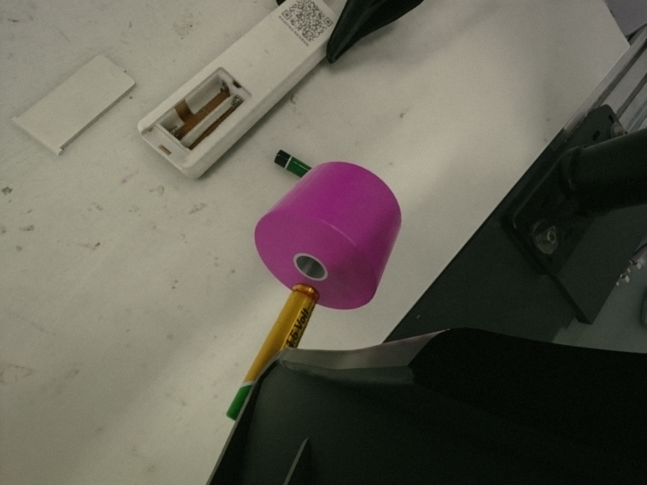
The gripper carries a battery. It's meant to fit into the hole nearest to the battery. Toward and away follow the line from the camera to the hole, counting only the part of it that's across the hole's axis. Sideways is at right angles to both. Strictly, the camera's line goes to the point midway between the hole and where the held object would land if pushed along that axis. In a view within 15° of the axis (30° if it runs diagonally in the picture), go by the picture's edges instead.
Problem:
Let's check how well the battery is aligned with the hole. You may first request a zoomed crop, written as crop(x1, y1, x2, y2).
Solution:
crop(210, 220, 360, 370)
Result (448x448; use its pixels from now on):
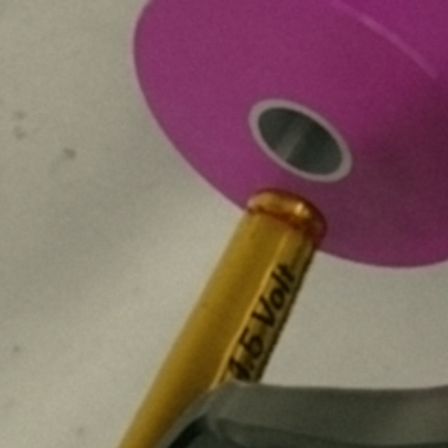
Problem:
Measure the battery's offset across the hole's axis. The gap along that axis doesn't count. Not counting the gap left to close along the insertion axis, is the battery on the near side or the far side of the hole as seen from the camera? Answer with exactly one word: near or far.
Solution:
far
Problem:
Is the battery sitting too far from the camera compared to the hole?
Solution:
Yes
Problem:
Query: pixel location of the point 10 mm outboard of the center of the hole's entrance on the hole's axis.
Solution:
(260,200)
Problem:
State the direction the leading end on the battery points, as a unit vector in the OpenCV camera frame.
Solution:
[0.35, -0.68, 0.64]
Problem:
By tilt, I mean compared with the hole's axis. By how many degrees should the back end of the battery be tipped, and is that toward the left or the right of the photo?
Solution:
5°, toward the left.
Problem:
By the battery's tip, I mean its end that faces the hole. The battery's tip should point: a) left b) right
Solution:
b
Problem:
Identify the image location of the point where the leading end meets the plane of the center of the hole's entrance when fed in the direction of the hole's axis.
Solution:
(320,164)
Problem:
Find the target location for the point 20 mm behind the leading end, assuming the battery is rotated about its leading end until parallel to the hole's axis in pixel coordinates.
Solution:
(201,356)
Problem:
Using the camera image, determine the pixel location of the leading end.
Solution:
(290,212)
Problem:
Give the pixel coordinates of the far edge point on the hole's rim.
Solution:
(286,163)
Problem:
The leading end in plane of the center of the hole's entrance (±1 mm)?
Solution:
No
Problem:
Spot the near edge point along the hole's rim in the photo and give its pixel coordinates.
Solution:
(313,118)
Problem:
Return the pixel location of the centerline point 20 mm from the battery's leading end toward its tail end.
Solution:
(216,364)
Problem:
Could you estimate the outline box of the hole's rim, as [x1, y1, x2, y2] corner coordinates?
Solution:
[257, 107, 342, 175]
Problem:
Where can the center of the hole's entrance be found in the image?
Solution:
(299,142)
